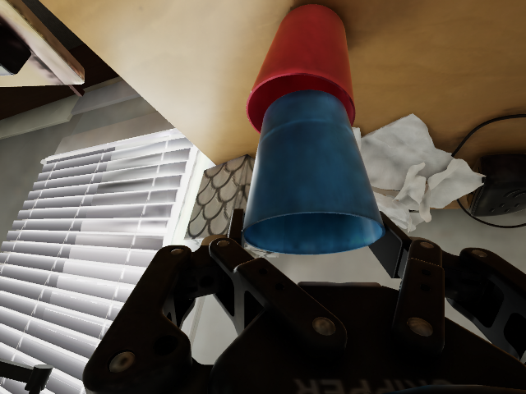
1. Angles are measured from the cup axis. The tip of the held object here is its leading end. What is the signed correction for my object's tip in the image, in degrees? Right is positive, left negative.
8°

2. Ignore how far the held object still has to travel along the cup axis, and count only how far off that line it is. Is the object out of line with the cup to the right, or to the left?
right

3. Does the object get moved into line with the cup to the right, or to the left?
left

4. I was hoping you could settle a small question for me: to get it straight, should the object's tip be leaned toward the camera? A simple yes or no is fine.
Yes

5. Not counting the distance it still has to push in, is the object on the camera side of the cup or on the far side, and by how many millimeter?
On the camera side, 3.7 mm.

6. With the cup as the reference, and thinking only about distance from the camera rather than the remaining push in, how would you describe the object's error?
Closer to the camera than the target

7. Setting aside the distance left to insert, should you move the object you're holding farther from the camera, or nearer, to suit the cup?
Farther
